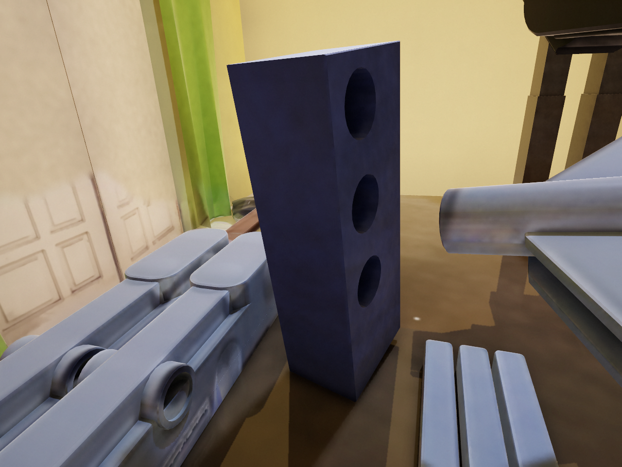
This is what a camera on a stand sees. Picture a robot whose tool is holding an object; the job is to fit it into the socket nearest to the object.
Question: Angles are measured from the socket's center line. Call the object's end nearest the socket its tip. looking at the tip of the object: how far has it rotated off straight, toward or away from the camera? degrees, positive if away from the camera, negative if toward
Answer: +4.9°
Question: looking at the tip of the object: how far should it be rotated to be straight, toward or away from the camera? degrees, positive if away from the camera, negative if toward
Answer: -4.9°
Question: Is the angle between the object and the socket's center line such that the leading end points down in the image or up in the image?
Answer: down
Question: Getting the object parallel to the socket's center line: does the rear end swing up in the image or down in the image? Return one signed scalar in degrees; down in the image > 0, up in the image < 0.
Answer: +10.0
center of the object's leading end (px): (449, 221)
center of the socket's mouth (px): (366, 204)
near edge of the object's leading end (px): (438, 220)
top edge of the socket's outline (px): (371, 173)
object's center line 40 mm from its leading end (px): (592, 218)
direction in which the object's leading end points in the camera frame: [-0.79, 0.00, 0.61]
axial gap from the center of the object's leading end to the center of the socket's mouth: 32.4 mm
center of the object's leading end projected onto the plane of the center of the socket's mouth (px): (366, 208)
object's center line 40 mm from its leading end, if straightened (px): (588, 242)
